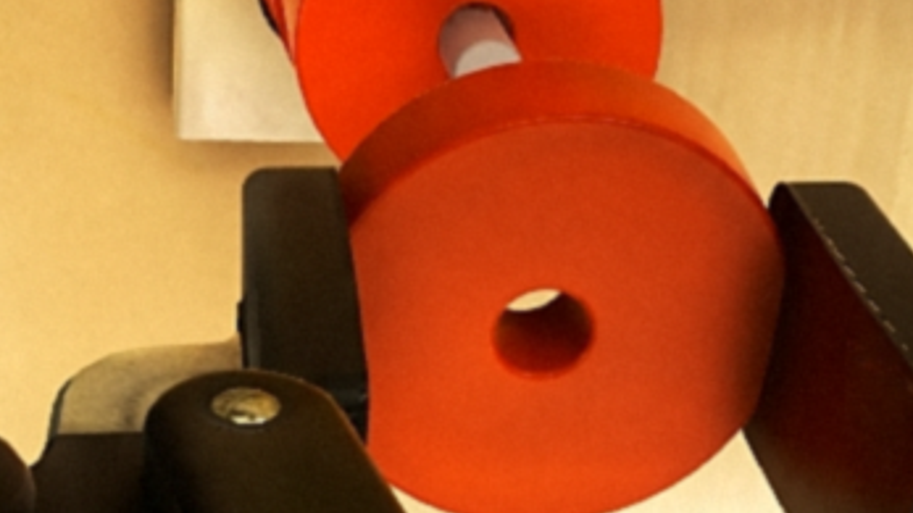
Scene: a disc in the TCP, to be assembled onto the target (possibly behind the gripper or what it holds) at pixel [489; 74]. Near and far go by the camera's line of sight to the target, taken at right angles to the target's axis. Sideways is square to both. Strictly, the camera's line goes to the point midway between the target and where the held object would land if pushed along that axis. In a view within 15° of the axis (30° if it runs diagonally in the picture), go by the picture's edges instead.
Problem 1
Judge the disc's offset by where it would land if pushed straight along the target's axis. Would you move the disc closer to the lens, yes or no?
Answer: Yes
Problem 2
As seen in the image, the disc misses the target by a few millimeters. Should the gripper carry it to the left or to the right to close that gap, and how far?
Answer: To the right, 4.3 mm
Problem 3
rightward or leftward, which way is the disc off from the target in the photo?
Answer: leftward
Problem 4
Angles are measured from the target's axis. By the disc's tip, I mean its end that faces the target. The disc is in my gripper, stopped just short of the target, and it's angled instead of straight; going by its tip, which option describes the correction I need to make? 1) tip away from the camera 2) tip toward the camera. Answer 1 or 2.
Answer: 1
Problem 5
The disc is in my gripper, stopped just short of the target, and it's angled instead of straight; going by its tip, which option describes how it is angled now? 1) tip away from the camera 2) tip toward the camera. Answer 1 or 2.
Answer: 2
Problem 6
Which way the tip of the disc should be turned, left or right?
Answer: It should be turned to the left.
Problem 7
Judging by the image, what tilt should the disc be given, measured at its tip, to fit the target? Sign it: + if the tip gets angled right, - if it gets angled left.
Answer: -5°
